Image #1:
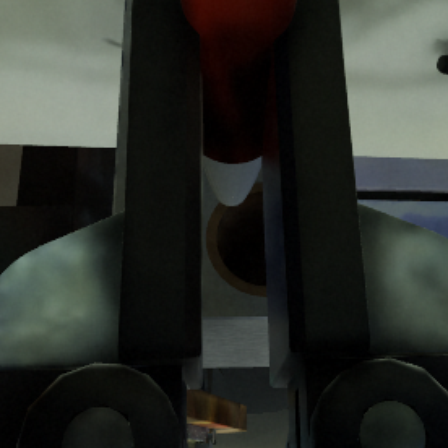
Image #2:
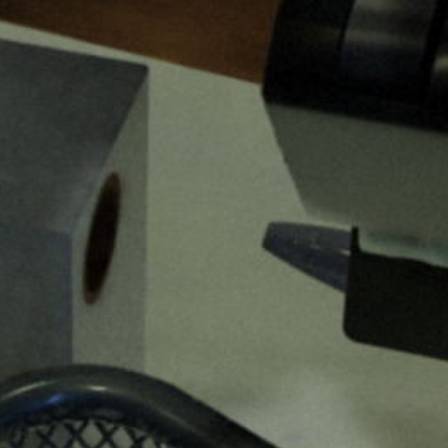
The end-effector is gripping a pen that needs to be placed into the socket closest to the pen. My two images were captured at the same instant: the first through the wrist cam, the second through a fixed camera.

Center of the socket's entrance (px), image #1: (266, 237)
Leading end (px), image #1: (231, 194)
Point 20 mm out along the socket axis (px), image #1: (273, 194)
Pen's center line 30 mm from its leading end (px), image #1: (235, 49)
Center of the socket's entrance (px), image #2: (102, 239)
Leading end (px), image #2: (265, 234)
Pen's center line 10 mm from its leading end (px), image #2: (328, 254)
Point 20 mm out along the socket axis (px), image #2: (229, 263)
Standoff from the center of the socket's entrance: 23.8 mm
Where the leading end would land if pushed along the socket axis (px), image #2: (113, 205)
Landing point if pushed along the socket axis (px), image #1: (229, 246)
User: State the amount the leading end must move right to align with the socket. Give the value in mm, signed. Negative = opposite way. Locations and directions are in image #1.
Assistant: +6.1
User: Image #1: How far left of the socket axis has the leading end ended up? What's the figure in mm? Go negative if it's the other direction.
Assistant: +6.1
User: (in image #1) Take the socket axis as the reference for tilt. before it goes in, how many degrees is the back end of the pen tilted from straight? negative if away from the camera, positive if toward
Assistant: -9°
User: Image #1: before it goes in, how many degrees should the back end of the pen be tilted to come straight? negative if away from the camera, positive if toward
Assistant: +9°
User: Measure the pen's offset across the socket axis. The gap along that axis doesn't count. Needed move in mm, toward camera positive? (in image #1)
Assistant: -2.3 mm
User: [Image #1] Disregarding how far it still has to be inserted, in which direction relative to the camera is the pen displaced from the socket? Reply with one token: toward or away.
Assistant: toward
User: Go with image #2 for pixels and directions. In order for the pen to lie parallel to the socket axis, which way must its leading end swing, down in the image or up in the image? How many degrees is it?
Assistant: Down, 7°
